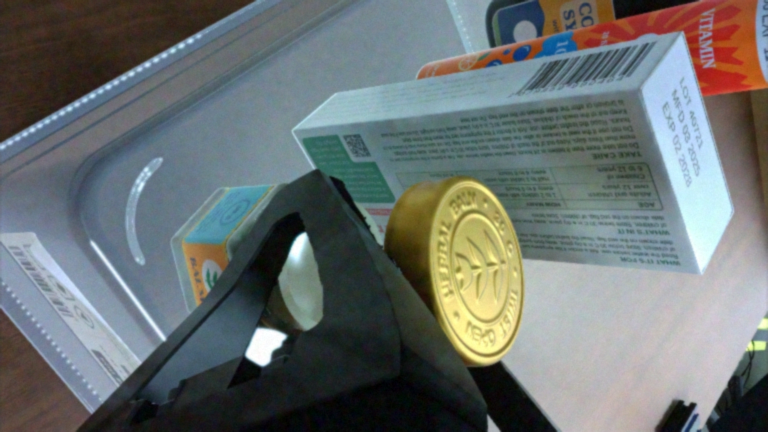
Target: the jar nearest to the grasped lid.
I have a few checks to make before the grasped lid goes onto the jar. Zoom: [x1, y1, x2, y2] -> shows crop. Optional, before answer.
[160, 102, 490, 432]
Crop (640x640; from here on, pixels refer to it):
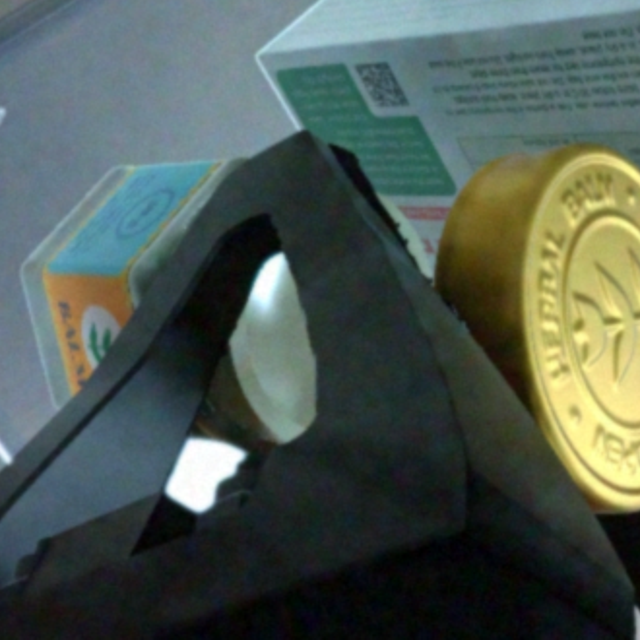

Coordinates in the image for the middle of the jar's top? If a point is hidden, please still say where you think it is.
[340, 316]

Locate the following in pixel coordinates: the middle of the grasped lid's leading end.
[543, 332]

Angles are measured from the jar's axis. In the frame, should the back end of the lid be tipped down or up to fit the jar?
down

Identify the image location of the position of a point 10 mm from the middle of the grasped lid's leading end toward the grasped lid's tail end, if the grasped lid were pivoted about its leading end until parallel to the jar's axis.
[616, 338]

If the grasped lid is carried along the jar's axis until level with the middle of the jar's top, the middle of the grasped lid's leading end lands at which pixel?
[335, 316]

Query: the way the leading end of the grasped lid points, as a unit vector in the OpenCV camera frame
[-0.78, 0.16, 0.60]

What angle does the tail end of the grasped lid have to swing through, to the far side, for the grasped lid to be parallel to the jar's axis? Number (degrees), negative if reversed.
-6

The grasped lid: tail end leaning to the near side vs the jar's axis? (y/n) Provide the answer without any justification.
no
